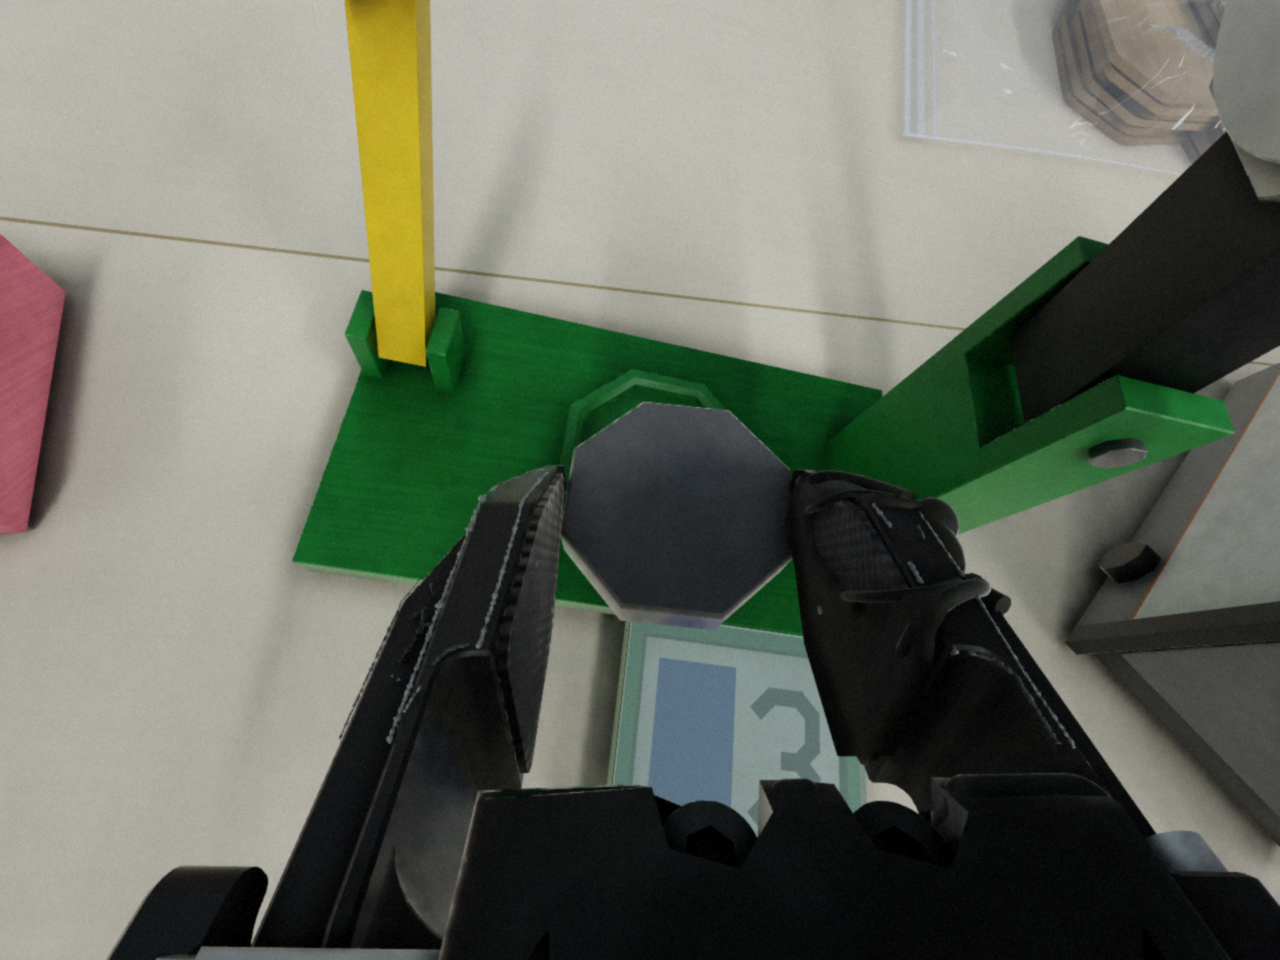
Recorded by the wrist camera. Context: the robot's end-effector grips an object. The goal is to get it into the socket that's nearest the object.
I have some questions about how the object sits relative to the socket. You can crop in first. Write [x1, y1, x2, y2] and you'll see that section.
[320, 330, 950, 960]
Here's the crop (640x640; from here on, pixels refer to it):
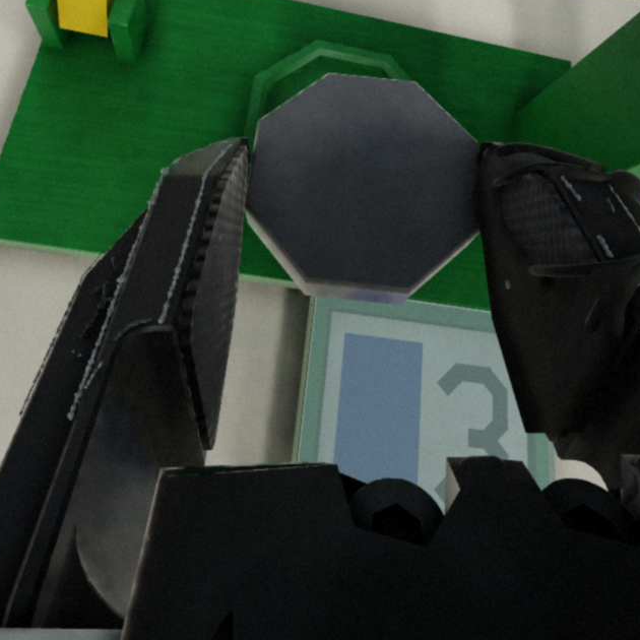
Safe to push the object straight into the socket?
No. Swing the object's rear end 9 degrees right and 4 degrees down in the image, pivoting on its bottom. Shift the object 4.0 mm right and 27.2 mm up in the image. Then slide it straight in.
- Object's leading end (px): [359, 194]
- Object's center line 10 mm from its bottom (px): [364, 175]
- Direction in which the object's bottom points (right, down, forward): [-0.04, 0.44, 0.90]
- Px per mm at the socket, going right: 3.6
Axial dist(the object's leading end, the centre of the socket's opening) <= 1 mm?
No
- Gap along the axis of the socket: 28.2 mm
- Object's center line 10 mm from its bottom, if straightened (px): [373, 179]
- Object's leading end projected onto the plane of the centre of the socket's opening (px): [331, 226]
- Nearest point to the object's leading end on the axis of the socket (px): [374, 81]
